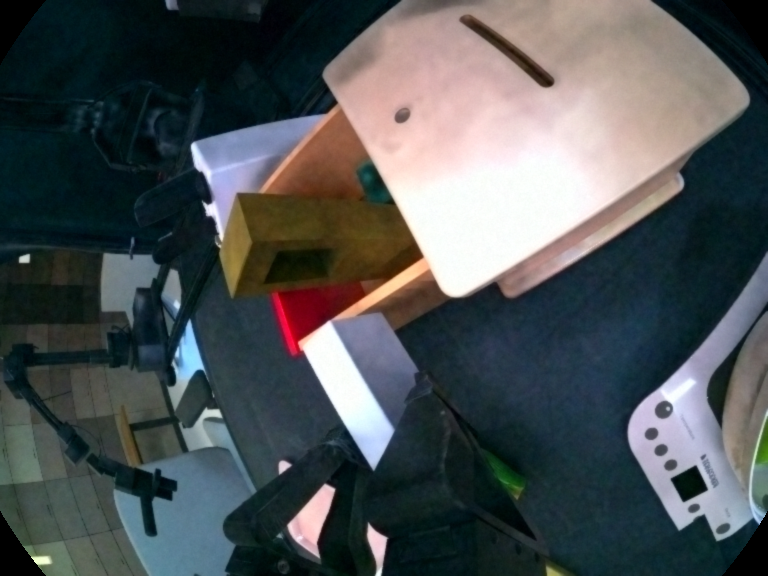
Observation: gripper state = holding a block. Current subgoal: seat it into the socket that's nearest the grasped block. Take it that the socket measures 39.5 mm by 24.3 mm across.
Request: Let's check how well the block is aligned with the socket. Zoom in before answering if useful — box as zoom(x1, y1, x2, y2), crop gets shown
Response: zoom(190, 190, 490, 490)
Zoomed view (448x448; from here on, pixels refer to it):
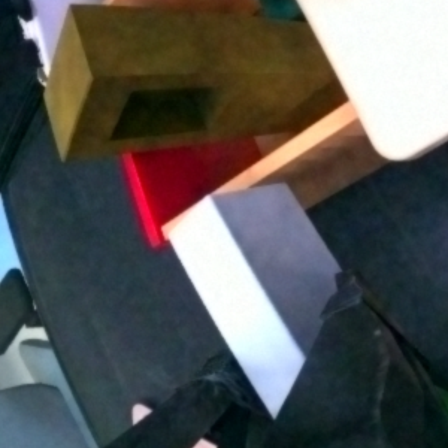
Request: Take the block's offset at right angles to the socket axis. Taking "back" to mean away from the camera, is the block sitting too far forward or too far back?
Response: too far back
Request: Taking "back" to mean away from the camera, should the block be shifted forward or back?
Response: forward
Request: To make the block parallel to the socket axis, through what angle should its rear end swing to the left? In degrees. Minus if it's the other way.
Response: +3
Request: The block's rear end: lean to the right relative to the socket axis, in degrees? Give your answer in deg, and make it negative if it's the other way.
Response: +3
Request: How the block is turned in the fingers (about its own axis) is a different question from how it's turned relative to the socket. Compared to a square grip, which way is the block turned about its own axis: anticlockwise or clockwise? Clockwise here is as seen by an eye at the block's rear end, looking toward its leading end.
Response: Anticlockwise
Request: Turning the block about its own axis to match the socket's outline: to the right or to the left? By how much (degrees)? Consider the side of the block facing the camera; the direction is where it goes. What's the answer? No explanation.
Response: 12° left
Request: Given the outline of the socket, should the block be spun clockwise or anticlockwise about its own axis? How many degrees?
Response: 12° anticlockwise
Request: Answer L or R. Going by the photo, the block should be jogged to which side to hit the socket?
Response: L
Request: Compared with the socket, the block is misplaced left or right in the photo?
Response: Right
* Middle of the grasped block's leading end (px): (229, 206)
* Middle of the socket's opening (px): (175, 112)
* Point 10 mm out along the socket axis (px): (187, 138)
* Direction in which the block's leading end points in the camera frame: [-0.52, -0.79, 0.32]
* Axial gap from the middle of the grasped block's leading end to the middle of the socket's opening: 34.1 mm
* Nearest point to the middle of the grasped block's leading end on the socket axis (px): (219, 206)
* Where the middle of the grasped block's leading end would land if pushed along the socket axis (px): (185, 115)
